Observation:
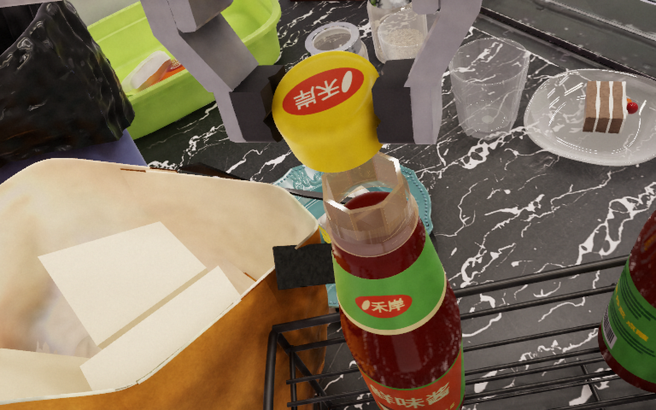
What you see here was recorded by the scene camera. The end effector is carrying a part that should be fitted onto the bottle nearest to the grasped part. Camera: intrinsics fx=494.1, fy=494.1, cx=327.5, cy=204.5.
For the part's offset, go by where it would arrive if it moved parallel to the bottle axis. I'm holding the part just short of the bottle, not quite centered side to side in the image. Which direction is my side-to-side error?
Leftward.
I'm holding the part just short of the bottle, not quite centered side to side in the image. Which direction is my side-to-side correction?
Rightward.
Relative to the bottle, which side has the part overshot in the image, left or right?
Left
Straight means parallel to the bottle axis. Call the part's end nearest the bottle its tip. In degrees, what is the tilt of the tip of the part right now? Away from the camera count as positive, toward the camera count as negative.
+11°
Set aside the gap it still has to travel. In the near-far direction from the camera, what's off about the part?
It's too far from the camera.
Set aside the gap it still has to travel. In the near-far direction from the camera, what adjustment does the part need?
Move it nearer the camera.
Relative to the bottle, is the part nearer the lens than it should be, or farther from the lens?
Farther
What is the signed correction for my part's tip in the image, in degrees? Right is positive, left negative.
-5°
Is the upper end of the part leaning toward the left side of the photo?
Yes
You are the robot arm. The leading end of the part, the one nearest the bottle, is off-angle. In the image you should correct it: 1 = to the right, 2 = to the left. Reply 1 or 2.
2
